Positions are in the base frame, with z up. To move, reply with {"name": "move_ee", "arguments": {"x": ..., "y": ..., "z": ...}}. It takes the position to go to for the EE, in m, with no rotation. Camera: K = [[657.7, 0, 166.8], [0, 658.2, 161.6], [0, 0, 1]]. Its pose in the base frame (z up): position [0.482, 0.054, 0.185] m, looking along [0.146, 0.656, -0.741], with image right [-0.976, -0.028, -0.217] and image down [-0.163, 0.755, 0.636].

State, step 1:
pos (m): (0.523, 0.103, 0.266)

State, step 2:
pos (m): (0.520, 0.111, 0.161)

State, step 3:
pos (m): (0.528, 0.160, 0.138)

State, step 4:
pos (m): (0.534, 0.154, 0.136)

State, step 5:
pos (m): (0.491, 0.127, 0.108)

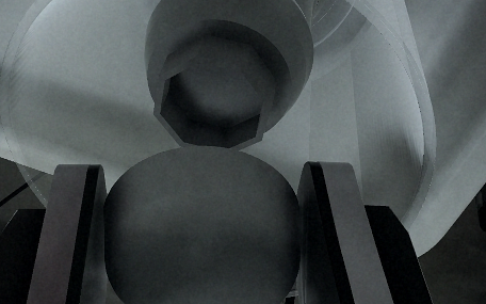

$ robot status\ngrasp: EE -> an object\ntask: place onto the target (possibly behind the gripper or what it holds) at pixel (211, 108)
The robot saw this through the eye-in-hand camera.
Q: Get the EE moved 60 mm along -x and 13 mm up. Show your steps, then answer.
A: Now at (0.491, 0.127, 0.108)
Move by (-0.060, 0.000, 0.013)
x: 0.491 - 0.060 = 0.431
y: 0.127 + 0.000 = 0.127
z: 0.108 + 0.013 = 0.121
=> {"name": "move_ee", "arguments": {"x": 0.431, "y": 0.127, "z": 0.121}}
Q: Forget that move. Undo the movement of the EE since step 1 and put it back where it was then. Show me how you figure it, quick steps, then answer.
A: Now at (0.491, 0.127, 0.108)
Move by (0.032, -0.024, 0.158)
x: 0.491 + 0.032 = 0.523
y: 0.127 - 0.024 = 0.103
z: 0.108 + 0.158 = 0.266
=> {"name": "move_ee", "arguments": {"x": 0.523, "y": 0.103, "z": 0.266}}
